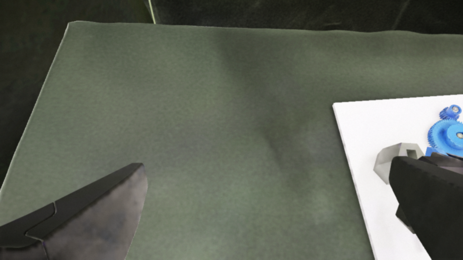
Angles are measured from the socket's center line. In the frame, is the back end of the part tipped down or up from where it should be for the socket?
down

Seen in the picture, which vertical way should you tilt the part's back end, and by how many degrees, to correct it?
Up, 28°

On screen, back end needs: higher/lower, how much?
Higher, 28°

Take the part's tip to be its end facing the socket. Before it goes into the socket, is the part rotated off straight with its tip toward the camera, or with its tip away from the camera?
It's rotated with its tip away from the camera.

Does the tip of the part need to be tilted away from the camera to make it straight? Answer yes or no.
no

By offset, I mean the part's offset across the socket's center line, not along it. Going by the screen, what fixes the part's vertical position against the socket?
Bring it lower

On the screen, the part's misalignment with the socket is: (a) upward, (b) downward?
(a) upward

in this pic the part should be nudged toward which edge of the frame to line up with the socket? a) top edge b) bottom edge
b
